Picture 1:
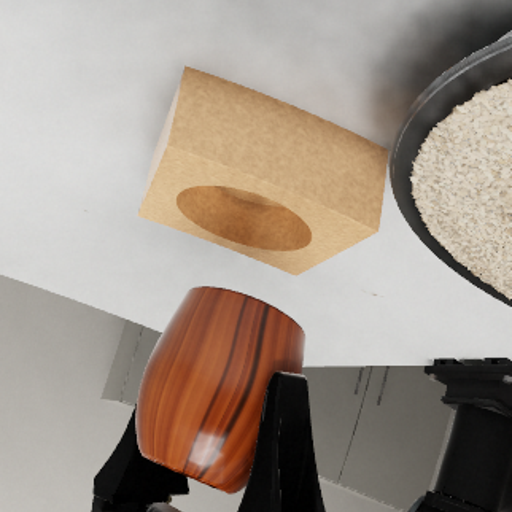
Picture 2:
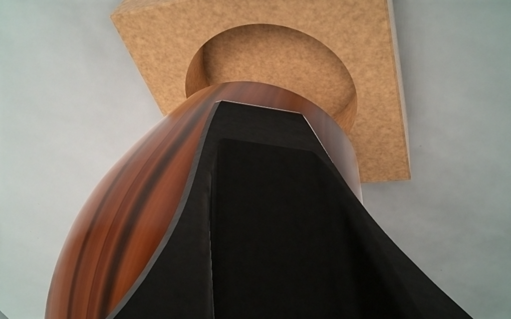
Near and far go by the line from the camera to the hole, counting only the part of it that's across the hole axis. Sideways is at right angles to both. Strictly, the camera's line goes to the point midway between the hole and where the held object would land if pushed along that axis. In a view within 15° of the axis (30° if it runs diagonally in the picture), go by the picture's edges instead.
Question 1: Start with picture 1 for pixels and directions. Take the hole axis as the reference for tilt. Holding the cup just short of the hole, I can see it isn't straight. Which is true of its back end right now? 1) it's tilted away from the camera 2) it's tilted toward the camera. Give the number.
2
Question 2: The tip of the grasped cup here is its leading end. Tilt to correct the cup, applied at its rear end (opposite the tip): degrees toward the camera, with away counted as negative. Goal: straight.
-4°
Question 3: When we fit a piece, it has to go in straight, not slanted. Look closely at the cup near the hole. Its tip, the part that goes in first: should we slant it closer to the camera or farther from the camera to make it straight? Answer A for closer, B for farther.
A
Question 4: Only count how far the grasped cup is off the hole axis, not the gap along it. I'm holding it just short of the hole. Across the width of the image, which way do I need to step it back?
To the left.
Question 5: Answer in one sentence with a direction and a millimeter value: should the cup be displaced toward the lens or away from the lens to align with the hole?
It should be displaced 9.3 mm away from the lens.
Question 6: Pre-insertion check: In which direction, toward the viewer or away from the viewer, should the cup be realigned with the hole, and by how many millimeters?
Away from the viewer, 9.3 mm
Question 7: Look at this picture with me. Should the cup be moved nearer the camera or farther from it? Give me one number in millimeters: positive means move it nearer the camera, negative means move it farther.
-9.3 mm
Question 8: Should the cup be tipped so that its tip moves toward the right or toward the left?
Its tip should move toward the left.
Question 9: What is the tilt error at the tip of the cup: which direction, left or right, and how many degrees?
Right, 3°
